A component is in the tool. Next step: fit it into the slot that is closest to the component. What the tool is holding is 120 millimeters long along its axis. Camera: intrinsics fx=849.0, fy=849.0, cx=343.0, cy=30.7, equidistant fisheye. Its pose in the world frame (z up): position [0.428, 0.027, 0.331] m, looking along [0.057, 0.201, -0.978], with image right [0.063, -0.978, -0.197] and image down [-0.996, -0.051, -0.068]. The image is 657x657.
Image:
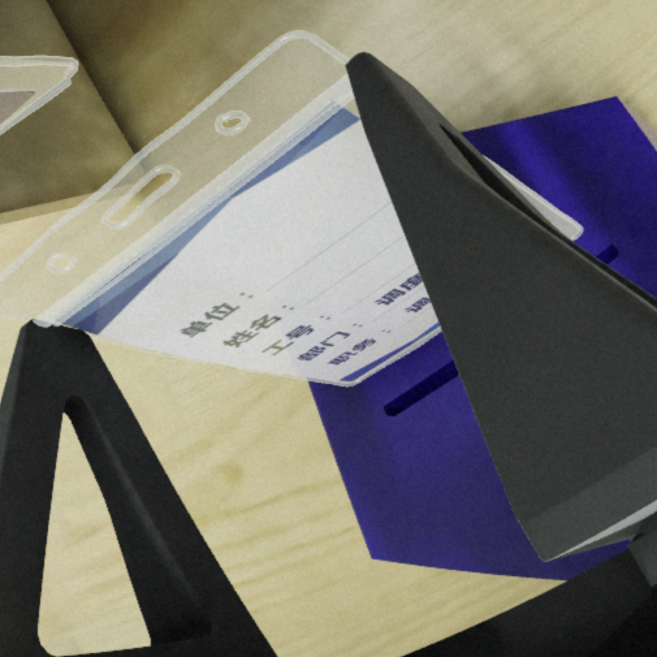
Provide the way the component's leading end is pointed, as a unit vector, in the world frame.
[-0.34, -0.40, -0.85]
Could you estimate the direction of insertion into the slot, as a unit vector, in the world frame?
[-0.33, -0.52, -0.79]
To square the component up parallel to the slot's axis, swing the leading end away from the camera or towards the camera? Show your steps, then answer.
If it were straight, the component would be seen about 34° from end-on
It's seen about 26° from end-on
Its tail end leans 34 - 26 = 8° towards the camera, so its leading end points away from the camera
Answer: Towards
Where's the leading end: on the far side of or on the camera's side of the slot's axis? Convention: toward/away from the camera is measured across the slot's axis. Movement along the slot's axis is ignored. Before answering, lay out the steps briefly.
Leading end at (464, 314), slot at (496, 339)
Gap along the axis ≈ 8.2 mm
Pushed straight in, it lands at (481, 319)
Its miss has a component of 20.2 px away from the camera
Scale that way ≈ 3.24 px/mm
Offset = 20.2 / 3.24 = 6.2 mm
Answer: Far side
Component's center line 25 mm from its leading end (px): (418, 299)
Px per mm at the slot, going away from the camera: 3.3
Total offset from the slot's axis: 7.4 mm
